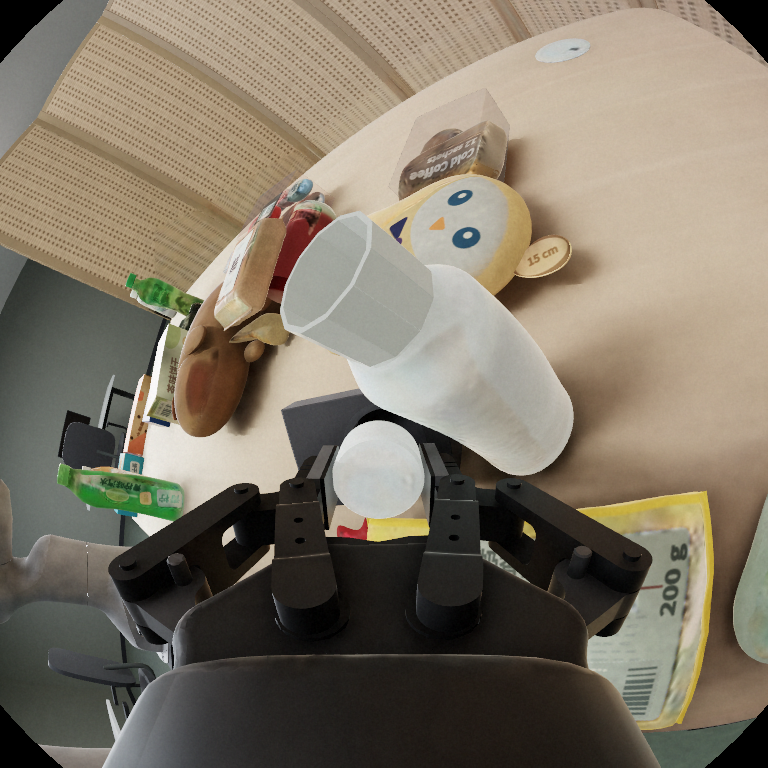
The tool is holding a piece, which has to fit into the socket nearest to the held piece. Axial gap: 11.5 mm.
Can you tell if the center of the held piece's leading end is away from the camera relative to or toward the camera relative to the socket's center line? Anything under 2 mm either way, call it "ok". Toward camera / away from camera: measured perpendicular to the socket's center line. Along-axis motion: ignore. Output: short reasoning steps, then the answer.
Leading end at [379, 458], socket at [387, 446]
Gap along the axis ≈ 11.5 mm
Pushed straight in, it lands at [382, 449]
Its miss has a component of 4.9 px away from the camera
Scale that way ≈ 1.87 px/mm
Offset = 4.9 / 1.87 = 2.6 mm
Final answer: away

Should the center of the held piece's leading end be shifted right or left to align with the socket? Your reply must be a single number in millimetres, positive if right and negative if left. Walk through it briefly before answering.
Leading end at [379, 458], socket at [387, 446]
Gap along the axis ≈ 11.5 mm
Pushed straight in, it lands at [382, 449]
Its miss has a component of 3.9 px left
Scale that way ≈ 2.02 px/mm
Offset = 3.9 / 2.02 = 1.9 mm
Final answer: 1.9

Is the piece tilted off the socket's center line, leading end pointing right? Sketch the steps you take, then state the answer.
Leading end at [379, 458]
20 mm back along its center line: [378, 476]
If it were straight, that would be at [373, 476]
The difference has a component of 4.8 px right
At about 2.43 px/mm, that's 4.8 / 2.43 = 2.0 mm
Its back end leans asin(2.0 / 20) = 6° that way, so its leading end points left
Final answer: no
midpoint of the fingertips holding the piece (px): [378, 469]
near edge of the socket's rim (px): [399, 410]
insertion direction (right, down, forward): [0.12, -0.16, 0.98]
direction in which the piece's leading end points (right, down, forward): [0.02, -0.17, 0.99]
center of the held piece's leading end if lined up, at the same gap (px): [385, 454]
